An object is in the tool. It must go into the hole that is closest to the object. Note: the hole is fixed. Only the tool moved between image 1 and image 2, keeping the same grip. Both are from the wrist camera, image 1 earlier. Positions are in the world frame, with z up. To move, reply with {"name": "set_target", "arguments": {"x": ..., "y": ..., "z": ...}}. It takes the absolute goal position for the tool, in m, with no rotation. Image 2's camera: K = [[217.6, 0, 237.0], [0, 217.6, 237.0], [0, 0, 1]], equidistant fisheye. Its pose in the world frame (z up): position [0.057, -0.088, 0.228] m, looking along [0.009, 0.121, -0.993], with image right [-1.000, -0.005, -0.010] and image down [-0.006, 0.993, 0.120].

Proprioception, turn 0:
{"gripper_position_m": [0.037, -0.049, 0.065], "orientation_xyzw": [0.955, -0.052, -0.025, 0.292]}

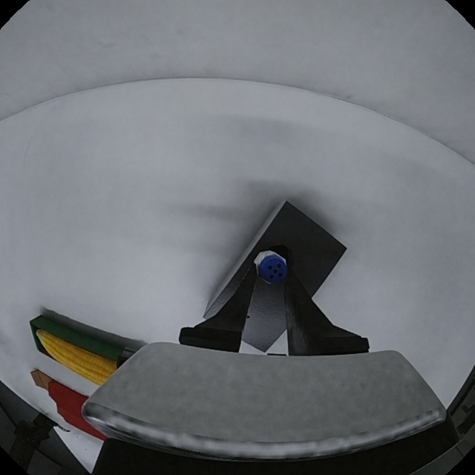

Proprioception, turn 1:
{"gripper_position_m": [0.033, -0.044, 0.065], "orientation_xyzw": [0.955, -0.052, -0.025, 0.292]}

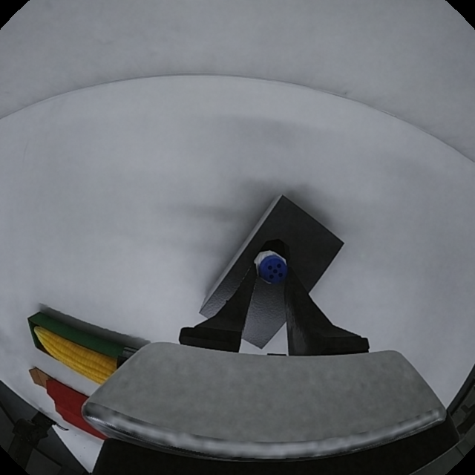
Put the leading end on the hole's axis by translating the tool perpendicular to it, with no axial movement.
{"name": "set_target", "arguments": {"x": 0.026, "y": -0.051, "z": 0.065}}

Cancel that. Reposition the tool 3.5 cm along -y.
{"name": "set_target", "arguments": {"x": 0.033, "y": -0.079, "z": 0.065}}

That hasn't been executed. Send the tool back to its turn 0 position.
{"name": "set_target", "arguments": {"x": 0.037, "y": -0.049, "z": 0.065}}
